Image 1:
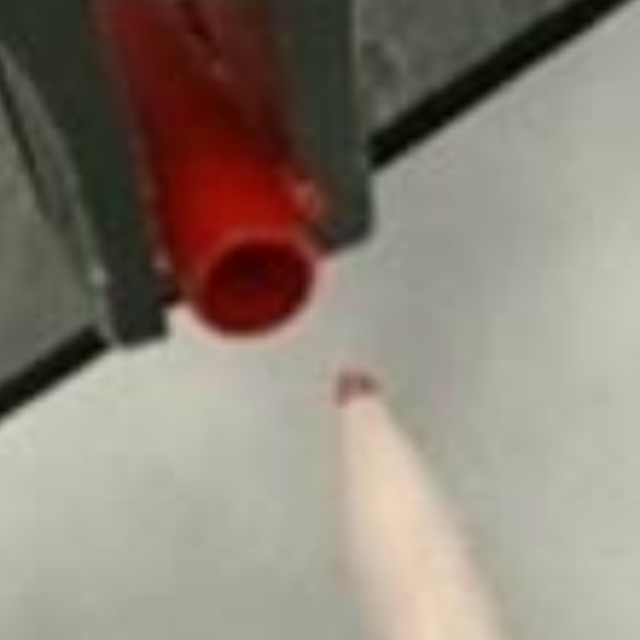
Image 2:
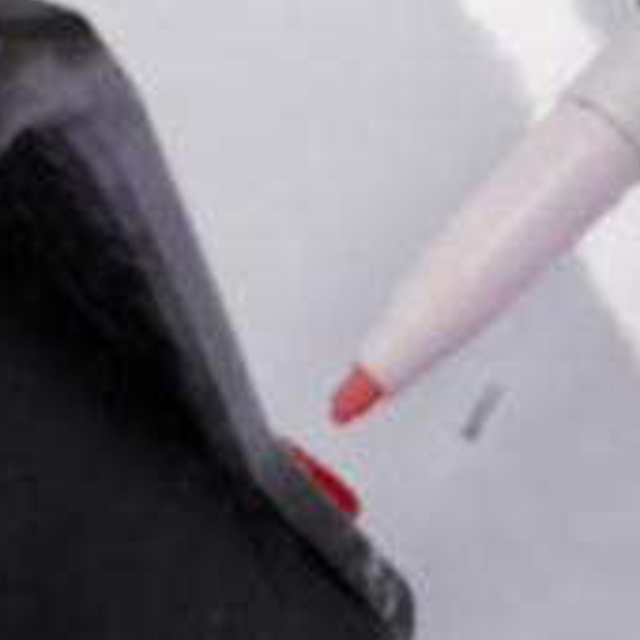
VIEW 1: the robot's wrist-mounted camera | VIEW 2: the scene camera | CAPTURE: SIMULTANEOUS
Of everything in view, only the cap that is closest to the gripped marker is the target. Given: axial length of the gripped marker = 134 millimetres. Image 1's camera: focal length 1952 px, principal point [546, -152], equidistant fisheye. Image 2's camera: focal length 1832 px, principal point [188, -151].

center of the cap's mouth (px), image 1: [254, 286]
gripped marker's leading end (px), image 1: [347, 372]
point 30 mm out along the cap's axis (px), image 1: [397, 555]
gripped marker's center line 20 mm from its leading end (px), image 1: [418, 580]
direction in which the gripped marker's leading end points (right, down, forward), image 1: [-0.31, -0.54, 0.78]
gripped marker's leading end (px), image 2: [332, 420]
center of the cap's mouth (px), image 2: [302, 464]
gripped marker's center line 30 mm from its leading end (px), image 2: [577, 162]
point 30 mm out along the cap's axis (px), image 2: [516, 142]
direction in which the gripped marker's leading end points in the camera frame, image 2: [-0.71, 0.61, -0.35]
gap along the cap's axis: 5.3 mm
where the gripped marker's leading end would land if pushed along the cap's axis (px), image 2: [293, 478]
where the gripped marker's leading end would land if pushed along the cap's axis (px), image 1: [324, 330]
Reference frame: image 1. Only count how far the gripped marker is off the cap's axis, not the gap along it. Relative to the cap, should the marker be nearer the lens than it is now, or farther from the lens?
Nearer
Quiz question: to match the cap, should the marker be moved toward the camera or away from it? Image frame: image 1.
Toward it
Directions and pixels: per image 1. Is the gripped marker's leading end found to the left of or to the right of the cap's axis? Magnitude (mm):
right, 3.1 mm
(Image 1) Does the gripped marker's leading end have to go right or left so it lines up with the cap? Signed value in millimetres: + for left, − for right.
3.1
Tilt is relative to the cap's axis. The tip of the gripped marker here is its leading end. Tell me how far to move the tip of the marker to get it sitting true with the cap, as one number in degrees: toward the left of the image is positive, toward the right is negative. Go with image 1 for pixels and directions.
8.1°
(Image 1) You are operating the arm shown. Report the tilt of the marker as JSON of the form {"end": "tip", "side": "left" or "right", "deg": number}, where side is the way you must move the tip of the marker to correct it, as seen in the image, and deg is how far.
{"end": "tip", "side": "left", "deg": 8.1}
